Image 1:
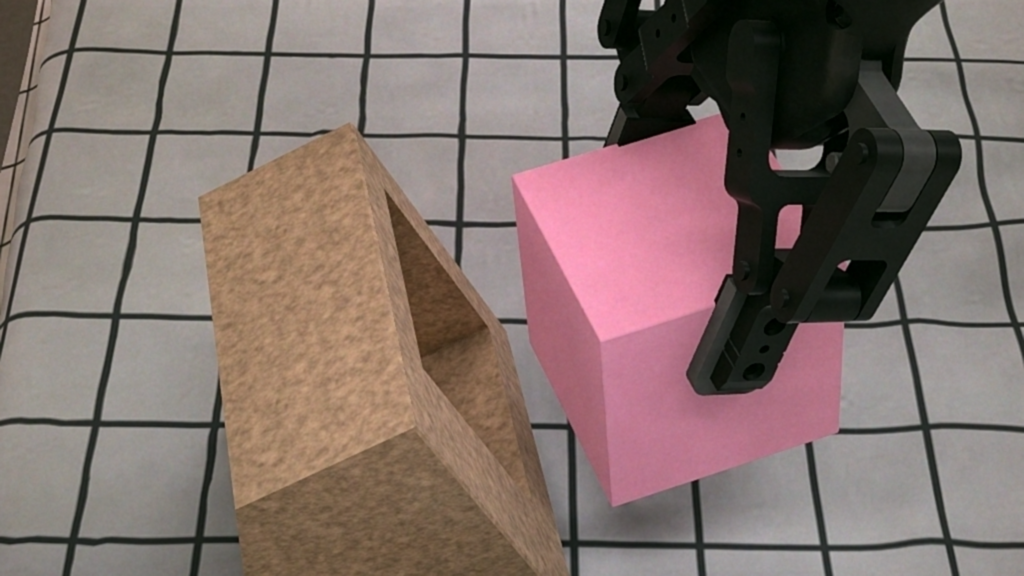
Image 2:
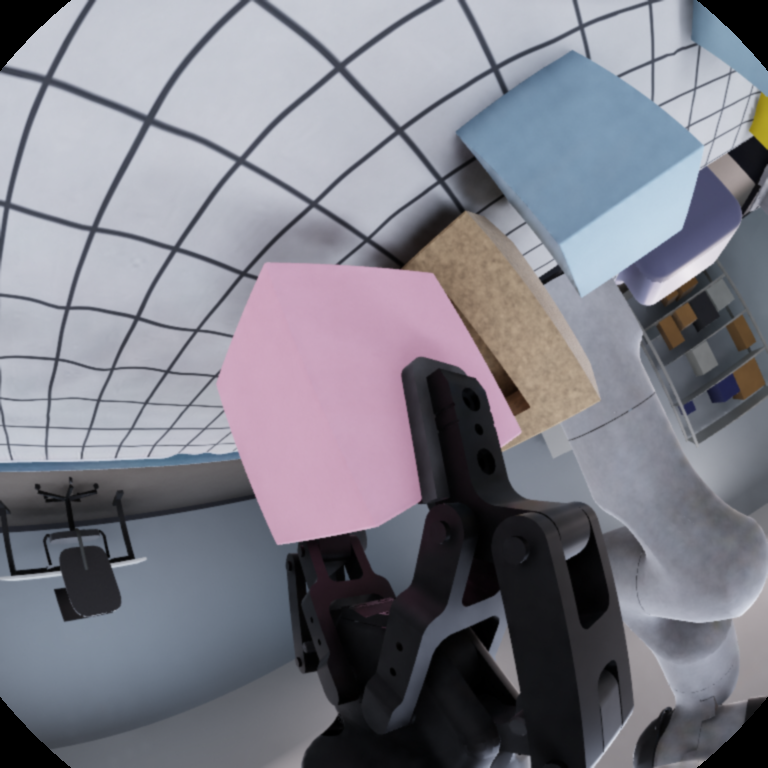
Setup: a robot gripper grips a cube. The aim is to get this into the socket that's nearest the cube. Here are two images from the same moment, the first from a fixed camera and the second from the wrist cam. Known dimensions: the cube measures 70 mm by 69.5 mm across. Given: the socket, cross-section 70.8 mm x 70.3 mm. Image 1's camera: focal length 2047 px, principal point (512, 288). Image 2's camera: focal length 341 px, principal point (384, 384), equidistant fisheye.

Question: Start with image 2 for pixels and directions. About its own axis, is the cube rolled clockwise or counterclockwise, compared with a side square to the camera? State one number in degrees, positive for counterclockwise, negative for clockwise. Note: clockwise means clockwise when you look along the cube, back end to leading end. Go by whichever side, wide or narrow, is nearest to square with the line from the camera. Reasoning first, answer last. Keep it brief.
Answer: Across its leading end, its midline runs from (384, 321) to (455, 462)
Square to the camera, that would run from (396, 312) to (440, 466)
So it's rolled about 15° counterclockwise
=> +15
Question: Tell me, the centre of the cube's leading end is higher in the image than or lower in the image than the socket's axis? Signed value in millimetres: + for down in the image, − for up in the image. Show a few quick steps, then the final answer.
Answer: Leading end at (418, 389), socket at (434, 385)
Gap along the axis ≈ 27.5 mm
Pushed straight in, it lands at (437, 366)
Its miss has a component of 20.1 px up in the image
Scale that way ≈ 1.81 px/mm
Offset = 20.1 / 1.81 = 11.1 mm
=> -11.1
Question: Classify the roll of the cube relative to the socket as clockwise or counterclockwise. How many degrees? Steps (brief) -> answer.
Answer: Across its leading end, its midline runs from (384, 321) to (455, 462)
Matched to the socket, that would run from (384, 321) to (454, 463)
So it's rolled about 1° counterclockwise
=> counterclockwise, 1 deg
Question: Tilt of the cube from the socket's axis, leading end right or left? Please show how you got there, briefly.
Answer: Leading end at (418, 389)
50 mm back along its center line: (320, 416)
If it were straight, that would be at (362, 455)
The difference has a component of 48.4 px left
At about 2.77 px/mm, that's 48.4 / 2.77 = 17.5 mm
Its back end leans asin(17.5 / 50) = 20° that way, so its leading end points right
=> right
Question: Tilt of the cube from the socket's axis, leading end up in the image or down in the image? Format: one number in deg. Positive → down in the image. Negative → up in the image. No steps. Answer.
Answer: +8
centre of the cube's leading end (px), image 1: (561, 341)
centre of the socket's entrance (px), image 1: (458, 346)
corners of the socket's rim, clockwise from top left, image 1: (383, 187), (488, 327), (533, 504), (422, 368)
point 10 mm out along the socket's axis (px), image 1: (489, 331)
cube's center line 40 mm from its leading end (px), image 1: (692, 300)
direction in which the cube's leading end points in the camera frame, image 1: [-0.94, 0.29, -0.18]
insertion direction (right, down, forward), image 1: [-0.89, 0.42, 0.18]
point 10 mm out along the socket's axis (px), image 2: (427, 394)
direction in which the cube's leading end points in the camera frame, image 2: [0.72, -0.17, 0.68]
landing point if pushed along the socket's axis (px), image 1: (474, 381)
